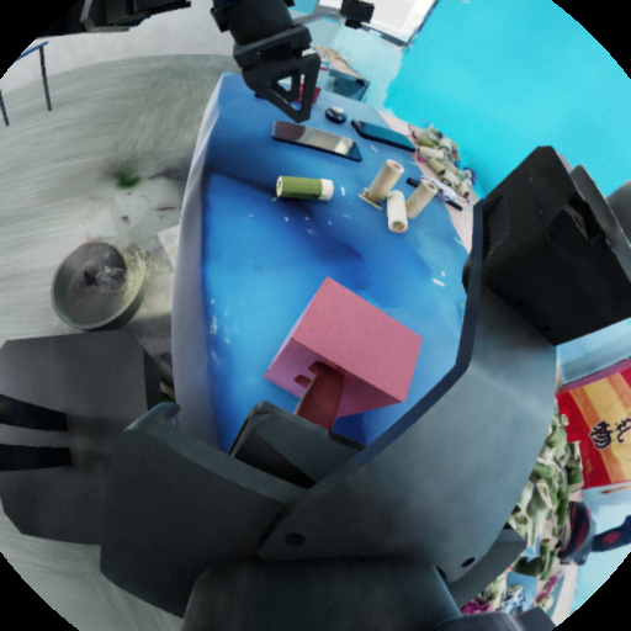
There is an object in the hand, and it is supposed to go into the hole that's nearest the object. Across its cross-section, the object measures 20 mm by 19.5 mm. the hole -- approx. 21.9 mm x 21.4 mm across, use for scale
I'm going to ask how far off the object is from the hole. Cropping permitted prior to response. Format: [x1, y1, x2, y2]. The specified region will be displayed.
[270, 330, 400, 460]
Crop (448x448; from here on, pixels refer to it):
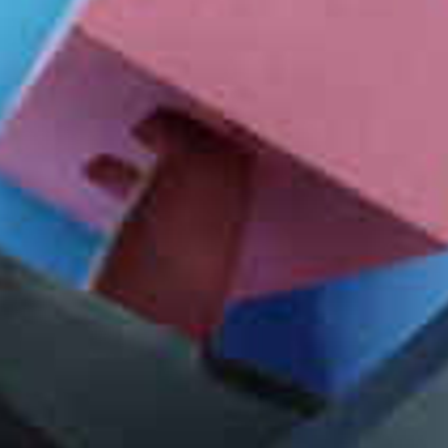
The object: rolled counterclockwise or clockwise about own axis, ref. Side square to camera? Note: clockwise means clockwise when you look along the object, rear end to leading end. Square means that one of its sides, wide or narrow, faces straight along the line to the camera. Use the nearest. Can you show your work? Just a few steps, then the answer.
Across its leading end, its midline runs from (156, 155) to (245, 198)
Square to the camera, that would run from (154, 159) to (248, 195)
So it's rolled about 12° clockwise
So: Clockwise
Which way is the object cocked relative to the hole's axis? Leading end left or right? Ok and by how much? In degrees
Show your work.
Leading end at (201, 177)
20 mm back along its center line: (156, 289)
If it were straight, that would be at (150, 286)
The difference has a component of 6.3 px right
At about 6.45 px/mm, that's 6.3 / 6.45 = 1.0 mm
Its rear end leans asin(1.0 / 20) = 3° that way, so its leading end points left
So: Left, 3°
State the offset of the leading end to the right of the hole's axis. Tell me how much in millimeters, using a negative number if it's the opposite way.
1.8
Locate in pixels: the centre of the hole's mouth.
(201, 152)
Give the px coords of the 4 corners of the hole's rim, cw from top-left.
(123, 134), (165, 100), (286, 170), (231, 196)
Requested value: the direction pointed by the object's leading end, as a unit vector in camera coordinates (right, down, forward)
[0.37, -0.77, 0.53]
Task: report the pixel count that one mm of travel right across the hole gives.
6.2
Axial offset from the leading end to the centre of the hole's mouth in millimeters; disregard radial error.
3.0 mm
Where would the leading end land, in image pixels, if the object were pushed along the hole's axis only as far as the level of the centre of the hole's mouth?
(208, 161)
